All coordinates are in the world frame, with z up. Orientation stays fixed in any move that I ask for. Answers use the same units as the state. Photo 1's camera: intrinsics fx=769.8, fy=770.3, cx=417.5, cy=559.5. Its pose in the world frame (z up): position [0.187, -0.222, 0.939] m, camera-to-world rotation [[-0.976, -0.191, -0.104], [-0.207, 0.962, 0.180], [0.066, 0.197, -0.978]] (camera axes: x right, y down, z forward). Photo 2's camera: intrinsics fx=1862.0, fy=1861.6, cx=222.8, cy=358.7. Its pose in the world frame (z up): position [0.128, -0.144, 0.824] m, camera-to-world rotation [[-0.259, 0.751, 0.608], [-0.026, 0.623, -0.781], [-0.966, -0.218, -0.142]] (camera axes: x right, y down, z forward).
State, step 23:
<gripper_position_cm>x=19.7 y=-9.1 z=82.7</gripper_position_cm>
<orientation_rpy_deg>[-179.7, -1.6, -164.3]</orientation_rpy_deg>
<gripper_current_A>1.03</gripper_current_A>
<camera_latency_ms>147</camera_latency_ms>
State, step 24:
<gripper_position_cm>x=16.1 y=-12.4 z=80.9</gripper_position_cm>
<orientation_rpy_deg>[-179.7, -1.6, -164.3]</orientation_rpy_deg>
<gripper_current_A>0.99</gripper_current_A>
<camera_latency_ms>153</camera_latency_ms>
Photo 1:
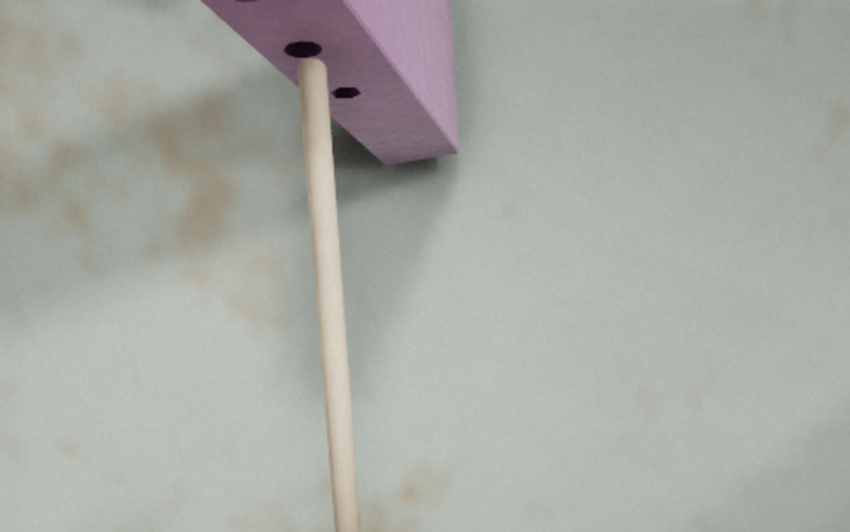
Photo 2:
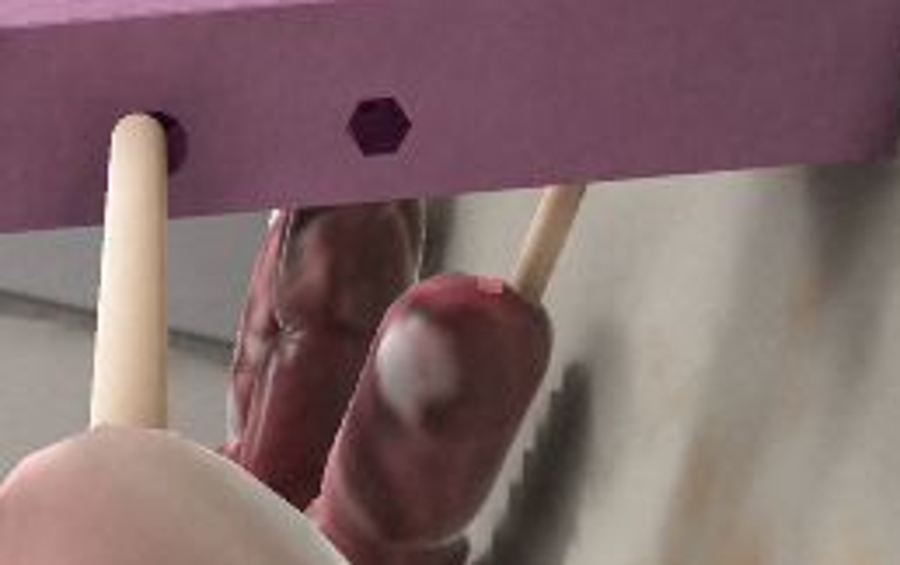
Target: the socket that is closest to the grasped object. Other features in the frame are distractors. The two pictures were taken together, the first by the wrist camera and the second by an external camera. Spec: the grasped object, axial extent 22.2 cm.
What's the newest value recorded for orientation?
[-179.7, -1.6, -164.3]

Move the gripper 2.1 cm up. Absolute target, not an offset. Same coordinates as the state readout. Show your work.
Now at x=16.1 y=-12.4 z=80.9
Move by x=0.0 y=0.0 z=2.1
x: 16.1 + 0.0 = 16.1
y: -12.4 + 0.0 = -12.4
z: 80.9 + 2.1 = 83.0
Answer: x=16.1 y=-12.4 z=83.0
